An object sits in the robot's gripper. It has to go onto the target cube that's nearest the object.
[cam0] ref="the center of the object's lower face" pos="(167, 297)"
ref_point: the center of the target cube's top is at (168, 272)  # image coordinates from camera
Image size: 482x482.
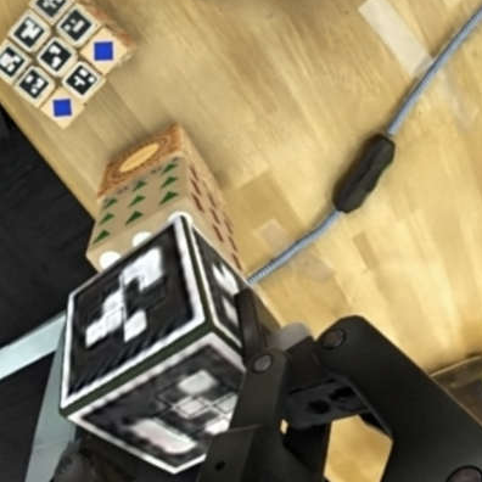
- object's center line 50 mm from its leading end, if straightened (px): (168, 395)
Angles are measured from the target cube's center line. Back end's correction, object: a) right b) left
b
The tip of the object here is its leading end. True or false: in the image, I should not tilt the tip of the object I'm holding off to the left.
True
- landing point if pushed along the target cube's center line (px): (166, 249)
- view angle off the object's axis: 42 deg
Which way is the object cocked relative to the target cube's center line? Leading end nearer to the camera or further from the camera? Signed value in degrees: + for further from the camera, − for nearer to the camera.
-5
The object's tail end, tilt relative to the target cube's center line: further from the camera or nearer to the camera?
further
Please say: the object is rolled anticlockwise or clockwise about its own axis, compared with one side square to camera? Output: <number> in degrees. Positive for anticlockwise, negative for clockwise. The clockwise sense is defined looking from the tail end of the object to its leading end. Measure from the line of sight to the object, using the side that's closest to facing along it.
32
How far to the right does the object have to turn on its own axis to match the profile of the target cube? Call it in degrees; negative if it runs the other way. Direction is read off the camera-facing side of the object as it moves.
6
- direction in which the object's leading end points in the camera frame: [-0.13, -0.54, 0.83]
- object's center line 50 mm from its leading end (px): (184, 403)
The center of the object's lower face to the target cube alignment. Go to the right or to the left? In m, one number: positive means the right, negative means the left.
0.0006
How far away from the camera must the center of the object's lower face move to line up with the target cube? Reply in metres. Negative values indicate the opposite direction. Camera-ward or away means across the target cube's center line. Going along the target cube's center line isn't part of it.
0.0123
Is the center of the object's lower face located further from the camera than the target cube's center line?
no
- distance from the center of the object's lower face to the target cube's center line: 0.0123 m
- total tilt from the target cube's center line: 7 deg
